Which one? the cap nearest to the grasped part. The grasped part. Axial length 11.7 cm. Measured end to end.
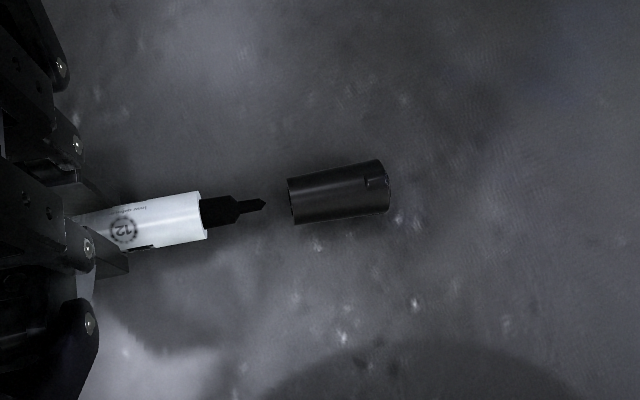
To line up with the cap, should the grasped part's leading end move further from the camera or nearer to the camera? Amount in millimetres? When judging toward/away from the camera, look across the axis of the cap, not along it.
Unclear from this view: probably between 17.0 mm nearer and 12.0 mm further. I'd look again from closer, or from another side.
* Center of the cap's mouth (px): [290, 202]
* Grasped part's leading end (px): [266, 202]
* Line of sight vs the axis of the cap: 87 deg
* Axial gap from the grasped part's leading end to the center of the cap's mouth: 7.8 mm
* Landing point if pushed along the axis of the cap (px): [289, 198]
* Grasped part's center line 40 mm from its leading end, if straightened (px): [142, 225]
